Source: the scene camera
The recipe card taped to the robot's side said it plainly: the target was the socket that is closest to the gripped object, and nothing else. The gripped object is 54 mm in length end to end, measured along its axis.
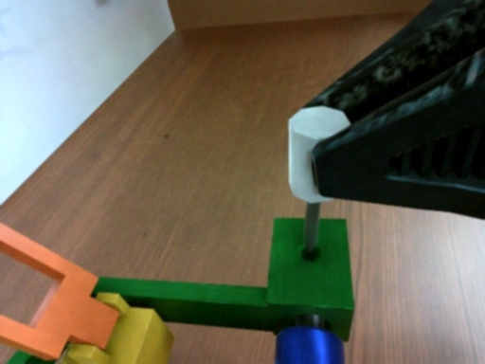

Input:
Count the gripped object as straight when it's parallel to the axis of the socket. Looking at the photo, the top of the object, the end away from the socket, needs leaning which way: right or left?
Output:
left

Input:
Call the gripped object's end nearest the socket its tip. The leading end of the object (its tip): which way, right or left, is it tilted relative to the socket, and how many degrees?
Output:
Left, 3°

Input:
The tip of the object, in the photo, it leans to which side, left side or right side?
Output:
left
